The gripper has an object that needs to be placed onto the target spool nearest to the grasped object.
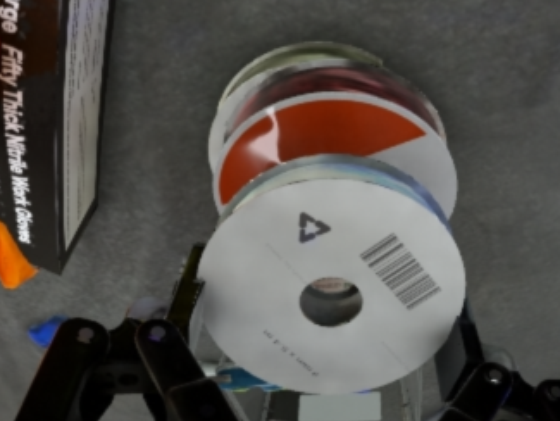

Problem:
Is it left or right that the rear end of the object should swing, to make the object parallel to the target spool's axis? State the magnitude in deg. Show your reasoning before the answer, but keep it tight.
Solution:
Leading end at (332, 268)
10 mm back along its center line: (332, 285)
If it were straight, that would be at (331, 291)
The difference has a component of 0.7 px right
At about 3.13 px/mm, that's 0.7 / 3.13 = 0.2 mm
Its rear end leans asin(0.2 / 10) = 1° that way, so its leading end points left
Answer: 1° left
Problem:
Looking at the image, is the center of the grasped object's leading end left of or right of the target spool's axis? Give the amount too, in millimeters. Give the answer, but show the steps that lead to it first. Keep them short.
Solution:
Leading end at (332, 268), target spool at (334, 200)
Gap along the axis ≈ 40.8 mm
Pushed straight on, it lands at (334, 188)
Its miss has a component of 0.6 px left
Scale that way ≈ 2.53 px/mm
Offset = 0.6 / 2.53 = 0.2 mm
Answer: 0.2 mm left
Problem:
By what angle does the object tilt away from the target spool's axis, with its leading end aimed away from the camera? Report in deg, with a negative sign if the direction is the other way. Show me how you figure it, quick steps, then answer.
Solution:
If it were straight, the object would be seen about 50° from end-on
It's seen about 33° from end-on
Its rear end leans 50 - 33 = 17° towards the camera, so its leading end points away from the camera
Answer: 17
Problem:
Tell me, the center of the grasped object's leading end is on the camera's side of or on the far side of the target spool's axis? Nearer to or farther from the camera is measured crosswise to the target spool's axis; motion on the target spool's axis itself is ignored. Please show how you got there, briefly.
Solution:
Leading end at (332, 268), target spool at (334, 200)
Gap along the axis ≈ 40.8 mm
Pushed straight on, it lands at (334, 188)
Its miss has a component of 11.9 px towards the camera
Scale that way ≈ 1.88 px/mm
Offset = 11.9 / 1.88 = 6.3 mm
Answer: camera's side
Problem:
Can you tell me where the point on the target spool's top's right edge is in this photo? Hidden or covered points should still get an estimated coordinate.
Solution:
(456, 201)
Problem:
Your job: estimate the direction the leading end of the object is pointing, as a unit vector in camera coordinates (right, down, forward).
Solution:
[0.04, -0.29, 0.96]
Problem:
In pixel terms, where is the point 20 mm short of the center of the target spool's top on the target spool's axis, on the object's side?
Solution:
(333, 236)
